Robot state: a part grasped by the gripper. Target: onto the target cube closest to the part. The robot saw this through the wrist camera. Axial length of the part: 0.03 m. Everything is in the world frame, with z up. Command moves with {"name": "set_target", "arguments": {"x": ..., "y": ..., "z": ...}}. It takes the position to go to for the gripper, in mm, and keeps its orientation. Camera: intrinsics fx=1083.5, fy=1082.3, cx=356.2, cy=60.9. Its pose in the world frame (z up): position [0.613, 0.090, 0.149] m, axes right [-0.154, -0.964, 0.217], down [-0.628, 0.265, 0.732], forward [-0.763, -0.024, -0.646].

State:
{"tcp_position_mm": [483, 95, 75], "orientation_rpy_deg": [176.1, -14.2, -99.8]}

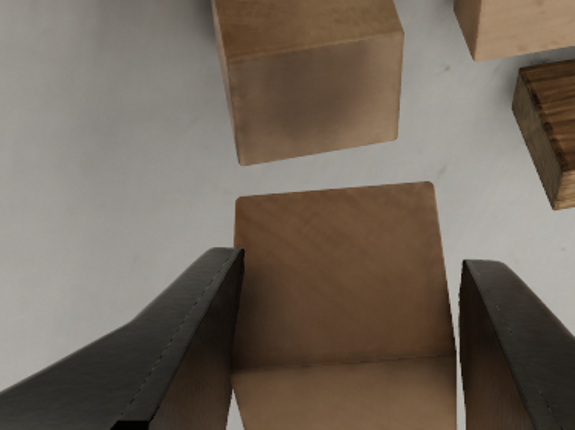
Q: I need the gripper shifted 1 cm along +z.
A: {"name": "set_target", "arguments": {"x": 483, "y": 95, "z": 85}}
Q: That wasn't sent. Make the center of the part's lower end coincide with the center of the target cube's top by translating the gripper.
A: {"name": "set_target", "arguments": {"x": 484, "y": 93, "z": 47}}
